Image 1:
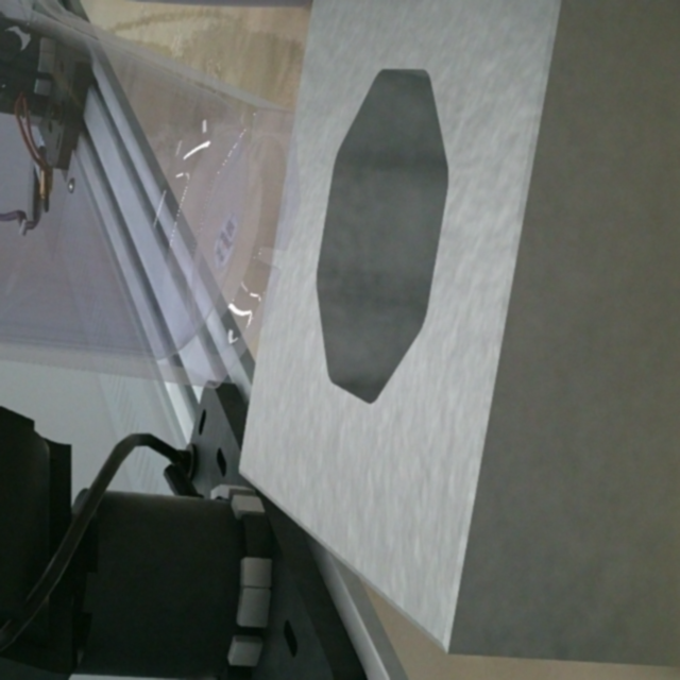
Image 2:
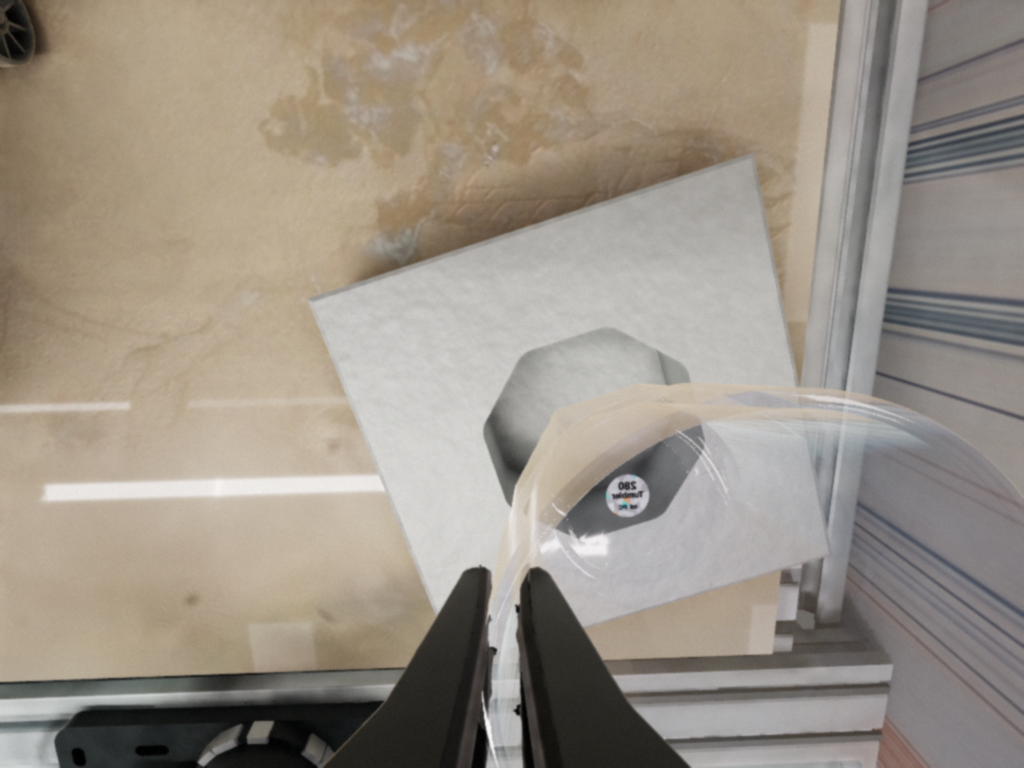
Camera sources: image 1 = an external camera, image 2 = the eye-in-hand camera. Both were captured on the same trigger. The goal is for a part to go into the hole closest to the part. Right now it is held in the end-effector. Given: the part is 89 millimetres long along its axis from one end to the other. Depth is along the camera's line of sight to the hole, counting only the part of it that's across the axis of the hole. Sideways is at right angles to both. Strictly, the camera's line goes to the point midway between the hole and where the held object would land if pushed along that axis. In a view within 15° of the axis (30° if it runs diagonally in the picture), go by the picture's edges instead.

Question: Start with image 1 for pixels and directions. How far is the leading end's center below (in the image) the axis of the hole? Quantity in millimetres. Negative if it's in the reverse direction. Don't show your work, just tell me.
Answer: +6.8
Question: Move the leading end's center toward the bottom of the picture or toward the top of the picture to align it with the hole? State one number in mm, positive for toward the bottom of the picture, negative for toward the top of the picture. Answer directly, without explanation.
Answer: -6.8
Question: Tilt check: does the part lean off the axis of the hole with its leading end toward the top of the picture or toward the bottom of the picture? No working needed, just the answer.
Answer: down
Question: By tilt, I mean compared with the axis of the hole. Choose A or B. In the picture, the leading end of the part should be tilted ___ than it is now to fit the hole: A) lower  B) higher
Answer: B
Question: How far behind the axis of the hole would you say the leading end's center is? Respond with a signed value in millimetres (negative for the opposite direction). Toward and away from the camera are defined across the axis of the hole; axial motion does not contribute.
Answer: -1.1
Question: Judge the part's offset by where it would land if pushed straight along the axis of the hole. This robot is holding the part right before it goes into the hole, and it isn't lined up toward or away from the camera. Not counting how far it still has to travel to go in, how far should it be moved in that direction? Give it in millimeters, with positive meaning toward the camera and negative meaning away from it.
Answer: -1.1 mm
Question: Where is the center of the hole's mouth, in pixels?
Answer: (376, 232)
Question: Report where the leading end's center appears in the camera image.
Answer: (239, 244)
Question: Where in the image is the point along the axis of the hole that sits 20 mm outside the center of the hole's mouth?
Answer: (290, 220)
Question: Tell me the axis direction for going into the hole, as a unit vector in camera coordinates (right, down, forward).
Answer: [0.93, 0.12, 0.34]
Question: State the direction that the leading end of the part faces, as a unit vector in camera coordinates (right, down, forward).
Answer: [0.89, 0.23, 0.39]
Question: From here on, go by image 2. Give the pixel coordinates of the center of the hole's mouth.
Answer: (595, 438)
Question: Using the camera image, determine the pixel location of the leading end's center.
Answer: (624, 492)
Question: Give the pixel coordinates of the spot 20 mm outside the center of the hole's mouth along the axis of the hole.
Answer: (606, 459)
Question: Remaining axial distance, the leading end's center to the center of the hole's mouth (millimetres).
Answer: 31.1 mm
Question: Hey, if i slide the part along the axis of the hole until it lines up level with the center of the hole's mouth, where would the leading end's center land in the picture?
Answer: (604, 454)
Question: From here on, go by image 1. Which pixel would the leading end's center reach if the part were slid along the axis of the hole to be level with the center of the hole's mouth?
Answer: (373, 263)
